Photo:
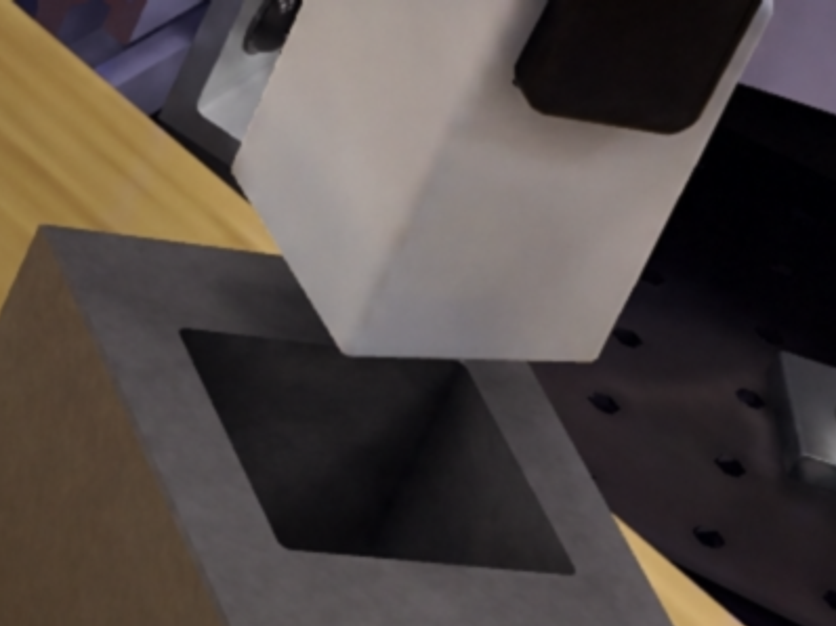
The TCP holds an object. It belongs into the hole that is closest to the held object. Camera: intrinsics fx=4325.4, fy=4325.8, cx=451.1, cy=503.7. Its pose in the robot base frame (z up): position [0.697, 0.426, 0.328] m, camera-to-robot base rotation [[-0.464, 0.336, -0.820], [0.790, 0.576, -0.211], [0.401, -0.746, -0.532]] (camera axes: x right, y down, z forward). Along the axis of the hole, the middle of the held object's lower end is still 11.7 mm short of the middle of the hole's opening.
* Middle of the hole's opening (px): [376, 450]
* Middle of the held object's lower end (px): [411, 266]
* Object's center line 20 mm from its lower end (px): [476, 128]
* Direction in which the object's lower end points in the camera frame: [-0.37, 0.75, 0.56]
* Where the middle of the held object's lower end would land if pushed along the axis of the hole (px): [371, 345]
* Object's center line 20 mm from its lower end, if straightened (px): [482, 128]
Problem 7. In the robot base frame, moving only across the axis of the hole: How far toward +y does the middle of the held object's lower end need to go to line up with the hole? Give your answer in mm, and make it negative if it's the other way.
11
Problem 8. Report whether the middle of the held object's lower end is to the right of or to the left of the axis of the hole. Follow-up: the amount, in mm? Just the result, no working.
Left, 6 mm
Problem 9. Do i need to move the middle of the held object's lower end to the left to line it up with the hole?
No
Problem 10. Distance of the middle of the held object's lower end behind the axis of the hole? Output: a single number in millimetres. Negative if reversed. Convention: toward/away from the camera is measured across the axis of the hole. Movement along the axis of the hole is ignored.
20
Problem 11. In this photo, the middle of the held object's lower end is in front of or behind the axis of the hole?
Behind
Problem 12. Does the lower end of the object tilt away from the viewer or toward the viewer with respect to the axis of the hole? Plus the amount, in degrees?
Away, 2°
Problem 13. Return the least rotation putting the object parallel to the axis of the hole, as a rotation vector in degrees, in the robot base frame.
[-1, -2, 0]
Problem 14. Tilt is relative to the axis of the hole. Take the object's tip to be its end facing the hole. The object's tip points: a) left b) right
b
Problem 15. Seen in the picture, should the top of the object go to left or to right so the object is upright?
right
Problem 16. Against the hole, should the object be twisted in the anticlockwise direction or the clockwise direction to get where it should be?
clockwise
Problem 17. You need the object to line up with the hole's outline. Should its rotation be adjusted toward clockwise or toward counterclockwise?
It should be adjusted toward clockwise.
